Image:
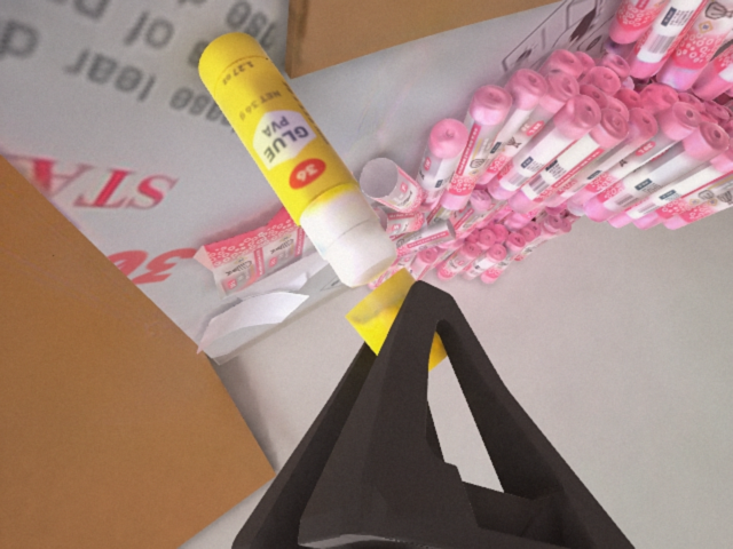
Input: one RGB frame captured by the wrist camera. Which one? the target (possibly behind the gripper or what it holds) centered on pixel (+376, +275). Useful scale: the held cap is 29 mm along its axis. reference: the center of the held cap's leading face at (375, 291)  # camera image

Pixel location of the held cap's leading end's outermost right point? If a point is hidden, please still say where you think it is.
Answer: (404, 267)

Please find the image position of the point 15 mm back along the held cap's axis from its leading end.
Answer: (404, 326)

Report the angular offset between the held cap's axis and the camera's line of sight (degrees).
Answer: 87.3

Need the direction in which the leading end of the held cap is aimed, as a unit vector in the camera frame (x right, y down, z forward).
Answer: [-0.64, -0.76, 0.10]

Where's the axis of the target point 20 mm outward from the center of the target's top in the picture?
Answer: (412, 327)

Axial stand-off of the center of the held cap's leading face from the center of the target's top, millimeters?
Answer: 3 mm

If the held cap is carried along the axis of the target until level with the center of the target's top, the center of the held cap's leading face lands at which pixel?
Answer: (369, 283)

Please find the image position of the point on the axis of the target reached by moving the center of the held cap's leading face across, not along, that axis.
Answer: (382, 283)

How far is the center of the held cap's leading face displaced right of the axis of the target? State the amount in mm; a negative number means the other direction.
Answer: -4

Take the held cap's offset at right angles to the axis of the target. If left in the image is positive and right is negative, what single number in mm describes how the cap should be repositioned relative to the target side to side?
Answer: -4 mm

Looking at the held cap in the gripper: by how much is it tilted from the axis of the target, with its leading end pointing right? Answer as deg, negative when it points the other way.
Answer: -5.5

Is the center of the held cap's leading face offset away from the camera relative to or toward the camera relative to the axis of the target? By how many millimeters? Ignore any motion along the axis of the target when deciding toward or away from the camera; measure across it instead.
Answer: 6 mm away

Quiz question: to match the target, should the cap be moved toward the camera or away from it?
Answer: Toward it

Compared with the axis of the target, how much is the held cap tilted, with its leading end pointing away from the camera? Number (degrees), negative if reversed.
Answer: -5.5

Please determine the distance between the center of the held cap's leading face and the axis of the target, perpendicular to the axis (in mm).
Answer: 7

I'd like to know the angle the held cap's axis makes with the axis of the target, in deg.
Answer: 7.8
